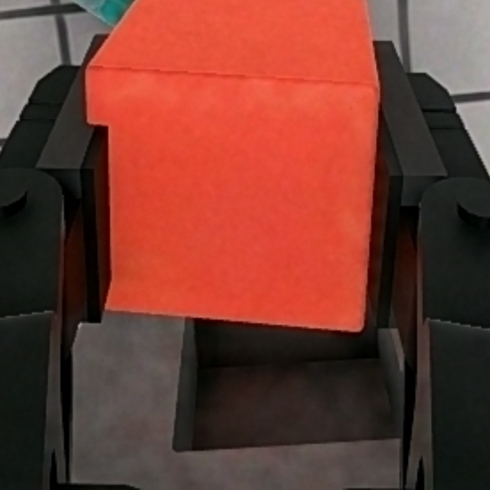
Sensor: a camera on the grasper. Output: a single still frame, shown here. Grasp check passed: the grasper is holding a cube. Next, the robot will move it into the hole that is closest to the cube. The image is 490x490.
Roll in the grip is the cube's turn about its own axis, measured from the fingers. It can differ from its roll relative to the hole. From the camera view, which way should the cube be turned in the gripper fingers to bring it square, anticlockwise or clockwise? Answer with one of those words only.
anticlockwise

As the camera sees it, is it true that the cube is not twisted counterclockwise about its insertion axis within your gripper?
Yes

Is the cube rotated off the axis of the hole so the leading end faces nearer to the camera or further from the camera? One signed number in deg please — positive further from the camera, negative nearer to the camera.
-1

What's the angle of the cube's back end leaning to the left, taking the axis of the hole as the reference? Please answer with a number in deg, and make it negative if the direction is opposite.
-5

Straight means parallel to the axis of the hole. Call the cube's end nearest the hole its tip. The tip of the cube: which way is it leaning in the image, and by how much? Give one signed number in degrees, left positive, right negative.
5°

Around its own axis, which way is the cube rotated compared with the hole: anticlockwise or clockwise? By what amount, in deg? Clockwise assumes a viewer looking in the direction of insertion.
clockwise, 6°

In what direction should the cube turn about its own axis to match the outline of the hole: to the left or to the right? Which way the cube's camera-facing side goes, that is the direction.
right

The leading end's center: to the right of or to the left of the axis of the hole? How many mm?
left, 6 mm

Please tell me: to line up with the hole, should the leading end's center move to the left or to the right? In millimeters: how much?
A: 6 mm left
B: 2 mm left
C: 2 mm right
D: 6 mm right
D

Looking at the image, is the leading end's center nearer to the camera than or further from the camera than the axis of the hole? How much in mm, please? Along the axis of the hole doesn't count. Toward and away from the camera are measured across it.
nearer, 10 mm

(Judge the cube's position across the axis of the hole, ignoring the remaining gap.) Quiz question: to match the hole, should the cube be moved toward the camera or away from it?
Away from it
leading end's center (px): (239, 238)
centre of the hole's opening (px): (287, 350)
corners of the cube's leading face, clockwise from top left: (149, 168), (353, 183), (363, 336), (90, 311)
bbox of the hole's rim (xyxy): [171, 271, 416, 452]
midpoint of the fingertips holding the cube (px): (242, 110)
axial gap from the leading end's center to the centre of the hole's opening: 31 mm
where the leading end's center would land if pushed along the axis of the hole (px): (253, 403)
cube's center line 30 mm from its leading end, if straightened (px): (224, 57)
